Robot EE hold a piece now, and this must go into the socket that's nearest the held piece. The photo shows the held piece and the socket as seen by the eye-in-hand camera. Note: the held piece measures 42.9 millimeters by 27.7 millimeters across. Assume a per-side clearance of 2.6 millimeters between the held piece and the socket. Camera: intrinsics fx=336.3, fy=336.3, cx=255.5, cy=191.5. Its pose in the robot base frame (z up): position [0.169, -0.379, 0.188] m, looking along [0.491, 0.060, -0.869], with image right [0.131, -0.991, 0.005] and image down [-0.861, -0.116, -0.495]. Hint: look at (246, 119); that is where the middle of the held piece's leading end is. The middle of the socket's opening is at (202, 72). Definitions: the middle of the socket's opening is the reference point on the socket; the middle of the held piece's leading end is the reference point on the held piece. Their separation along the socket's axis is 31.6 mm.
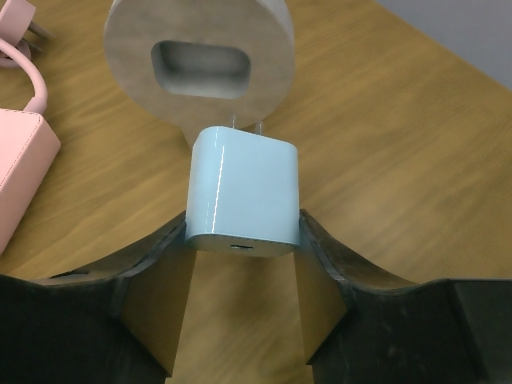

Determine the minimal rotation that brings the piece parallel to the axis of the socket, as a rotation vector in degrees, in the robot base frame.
[-1, 7, 0]

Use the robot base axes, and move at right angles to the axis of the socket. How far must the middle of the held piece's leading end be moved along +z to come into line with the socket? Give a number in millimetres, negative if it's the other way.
-2

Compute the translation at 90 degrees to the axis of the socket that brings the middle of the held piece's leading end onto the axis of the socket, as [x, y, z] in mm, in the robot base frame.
[-2.5, 23.2, -1.6]

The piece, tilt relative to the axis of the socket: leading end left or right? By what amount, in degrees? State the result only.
Left, 1.3°

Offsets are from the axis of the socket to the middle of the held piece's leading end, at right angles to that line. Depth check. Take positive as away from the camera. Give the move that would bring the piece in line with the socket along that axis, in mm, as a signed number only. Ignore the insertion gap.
+5

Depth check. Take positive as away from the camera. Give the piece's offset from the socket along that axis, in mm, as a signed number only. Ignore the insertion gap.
-5

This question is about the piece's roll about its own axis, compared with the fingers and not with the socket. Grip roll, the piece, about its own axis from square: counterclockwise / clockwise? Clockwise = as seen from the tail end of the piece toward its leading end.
Clockwise

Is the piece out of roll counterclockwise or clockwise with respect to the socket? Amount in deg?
Clockwise, 17.9°

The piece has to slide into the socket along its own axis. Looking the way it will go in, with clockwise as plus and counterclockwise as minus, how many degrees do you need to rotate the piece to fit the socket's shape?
-17.9°

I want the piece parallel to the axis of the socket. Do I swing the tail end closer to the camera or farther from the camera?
Closer

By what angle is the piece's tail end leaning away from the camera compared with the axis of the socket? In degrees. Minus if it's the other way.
7.0

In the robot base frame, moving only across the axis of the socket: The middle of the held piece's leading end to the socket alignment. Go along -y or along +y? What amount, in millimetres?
+y, 23 mm

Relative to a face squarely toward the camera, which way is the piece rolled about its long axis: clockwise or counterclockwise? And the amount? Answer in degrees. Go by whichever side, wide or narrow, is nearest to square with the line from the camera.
Clockwise, 21.0°

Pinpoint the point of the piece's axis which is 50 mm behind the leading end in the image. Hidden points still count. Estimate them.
(242, 226)

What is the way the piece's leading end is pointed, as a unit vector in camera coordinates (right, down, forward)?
[0.02, -0.92, 0.38]

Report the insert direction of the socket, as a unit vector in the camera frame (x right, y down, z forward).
[0.02, -0.87, 0.49]

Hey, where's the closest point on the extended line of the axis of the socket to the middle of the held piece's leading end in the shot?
(195, 120)

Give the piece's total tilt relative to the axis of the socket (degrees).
7.1°
